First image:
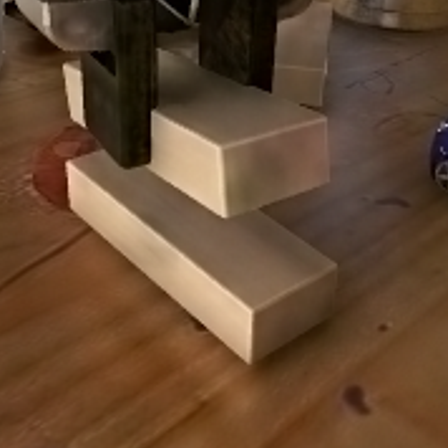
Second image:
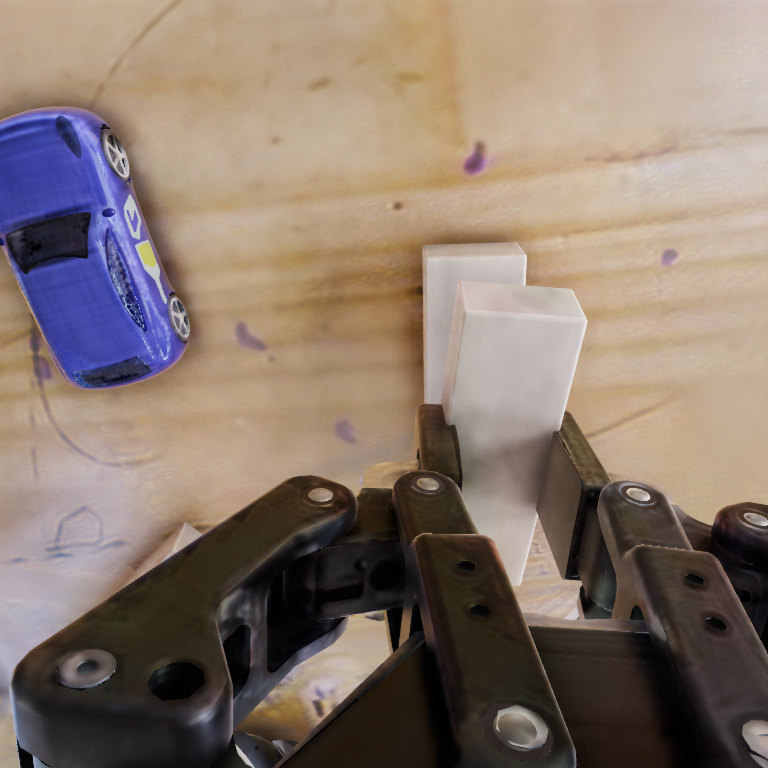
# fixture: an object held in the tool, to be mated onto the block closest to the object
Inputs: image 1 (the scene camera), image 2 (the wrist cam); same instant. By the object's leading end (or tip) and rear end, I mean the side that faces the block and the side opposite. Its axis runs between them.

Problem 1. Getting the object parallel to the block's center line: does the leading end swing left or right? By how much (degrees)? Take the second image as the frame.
3° left
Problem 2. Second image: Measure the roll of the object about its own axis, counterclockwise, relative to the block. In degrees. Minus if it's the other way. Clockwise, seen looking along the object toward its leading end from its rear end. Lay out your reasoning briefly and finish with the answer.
Across its leading end, its midline runs from (437, 424) to (539, 431)
Matched to the block, that would run from (436, 428) to (540, 426)
So it's rolled about 6° clockwise
Answer: -6
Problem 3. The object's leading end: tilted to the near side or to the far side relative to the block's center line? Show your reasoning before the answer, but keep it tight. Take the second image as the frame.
If it were straight, the object would be seen about 27° from end-on
It's seen about 37° from end-on
Its rear end leans 37 - 27 = 10° to the far side, so its leading end points to the near side
Answer: Near side
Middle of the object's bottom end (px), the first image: (187, 148)
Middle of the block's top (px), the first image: (193, 208)
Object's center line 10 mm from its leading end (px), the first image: (183, 106)
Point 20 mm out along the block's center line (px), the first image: (193, 134)
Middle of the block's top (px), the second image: (473, 399)
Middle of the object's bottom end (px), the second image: (488, 427)
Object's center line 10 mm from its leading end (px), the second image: (493, 453)
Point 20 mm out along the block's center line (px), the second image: (482, 434)
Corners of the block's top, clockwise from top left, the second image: (423, 257), (529, 254), (516, 521), (425, 523)
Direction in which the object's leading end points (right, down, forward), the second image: [0.01, -0.54, 0.84]
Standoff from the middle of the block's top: 16.9 mm
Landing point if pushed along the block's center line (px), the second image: (480, 398)
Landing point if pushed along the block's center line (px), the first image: (187, 211)
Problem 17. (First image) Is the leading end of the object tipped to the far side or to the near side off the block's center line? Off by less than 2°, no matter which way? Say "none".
Near side
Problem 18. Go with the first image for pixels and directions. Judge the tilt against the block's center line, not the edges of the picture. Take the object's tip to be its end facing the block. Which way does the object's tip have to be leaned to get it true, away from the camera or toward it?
Away
